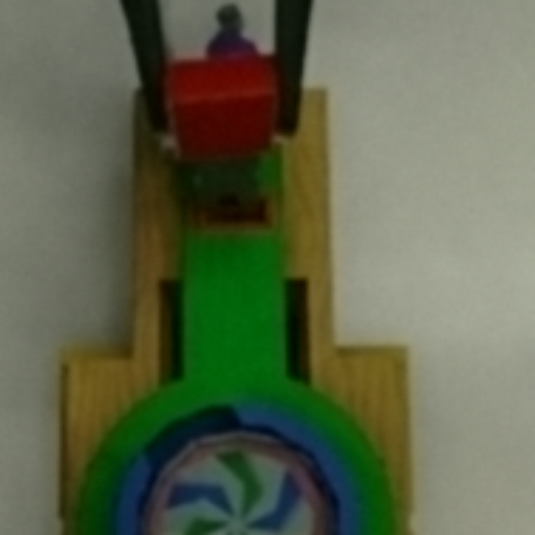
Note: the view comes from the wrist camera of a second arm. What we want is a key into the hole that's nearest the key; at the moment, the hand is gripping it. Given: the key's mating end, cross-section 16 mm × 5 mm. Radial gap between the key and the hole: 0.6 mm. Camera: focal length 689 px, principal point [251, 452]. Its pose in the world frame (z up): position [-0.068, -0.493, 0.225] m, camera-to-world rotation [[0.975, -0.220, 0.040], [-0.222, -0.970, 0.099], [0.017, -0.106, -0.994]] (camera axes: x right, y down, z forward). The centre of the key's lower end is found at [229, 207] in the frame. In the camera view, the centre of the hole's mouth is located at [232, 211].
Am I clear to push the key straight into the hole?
No. Swing the key's tail end 2 degrees toward the viewer, pivoting on its leading end. Twist it 5 degrees clockwise, as seen from its tail end. Shift the key 0.9 mm to the right. Then push it straight in.
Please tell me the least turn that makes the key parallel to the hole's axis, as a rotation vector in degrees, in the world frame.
[3, 1, 0]
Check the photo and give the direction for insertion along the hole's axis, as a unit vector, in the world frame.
[0.00, 0.00, -1.00]
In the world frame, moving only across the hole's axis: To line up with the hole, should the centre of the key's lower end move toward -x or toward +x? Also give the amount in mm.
+x, 0.9 mm
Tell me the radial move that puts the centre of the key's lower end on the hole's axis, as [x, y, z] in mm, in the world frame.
[0.9, -0.2, 0.0]
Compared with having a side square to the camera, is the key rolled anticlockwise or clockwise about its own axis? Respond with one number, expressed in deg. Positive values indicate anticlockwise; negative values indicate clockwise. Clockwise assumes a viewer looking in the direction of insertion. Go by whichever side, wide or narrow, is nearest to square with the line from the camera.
2
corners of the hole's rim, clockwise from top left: [200, 200], [264, 199], [264, 222], [200, 223]
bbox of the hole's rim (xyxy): [200, 199, 264, 223]
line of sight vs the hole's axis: 25 degrees
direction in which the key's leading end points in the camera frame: [0.00, 0.15, 0.99]
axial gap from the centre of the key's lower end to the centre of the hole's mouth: 2.2 mm
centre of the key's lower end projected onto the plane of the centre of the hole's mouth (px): [229, 211]
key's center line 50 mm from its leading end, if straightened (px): [225, 92]
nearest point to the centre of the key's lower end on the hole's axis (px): [232, 207]
